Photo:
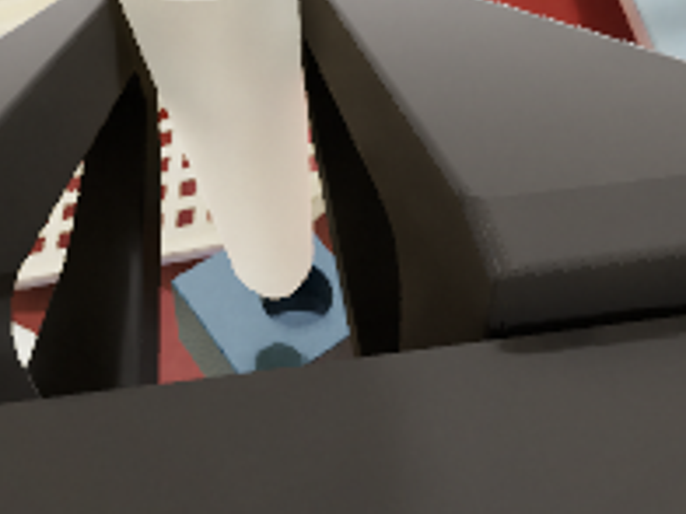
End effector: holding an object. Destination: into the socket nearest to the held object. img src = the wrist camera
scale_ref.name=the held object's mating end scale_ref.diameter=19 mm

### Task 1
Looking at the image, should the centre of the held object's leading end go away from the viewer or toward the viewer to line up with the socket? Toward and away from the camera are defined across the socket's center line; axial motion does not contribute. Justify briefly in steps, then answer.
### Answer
Leading end at (275, 269), socket at (296, 293)
Gap along the axis ≈ 28.1 mm
Pushed straight in, it lands at (273, 317)
Its miss has a component of 25.6 px toward the viewer
Scale that way ≈ 3.27 px/mm
Offset = 25.6 / 3.27 = 7.8 mm
=> away

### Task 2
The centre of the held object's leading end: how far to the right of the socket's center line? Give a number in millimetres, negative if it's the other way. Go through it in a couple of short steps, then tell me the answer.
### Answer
Leading end at (275, 269), socket at (296, 293)
Gap along the axis ≈ 28.1 mm
Pushed straight in, it lands at (273, 317)
Its miss has a component of 21.4 px to the left
Scale that way ≈ 3.57 px/mm
Offset = 21.4 / 3.57 = 6.0 mm
=> -6.0

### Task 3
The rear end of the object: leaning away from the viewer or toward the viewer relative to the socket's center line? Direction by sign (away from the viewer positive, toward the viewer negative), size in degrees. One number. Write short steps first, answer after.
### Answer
Leading end at (275, 269)
50 mm back along its center line: (262, 207)
If it were straight, that would be at (282, 152)
The difference has a component of 51.8 px toward the viewer
At about 4.12 px/mm, that's 51.8 / 4.12 = 12.6 mm
Its rear end leans asin(12.6 / 50) = 15° that way, so its leading end points away from the viewer
=> -15
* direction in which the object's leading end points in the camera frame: [0.00, 0.39, 0.92]
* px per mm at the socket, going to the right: 3.5
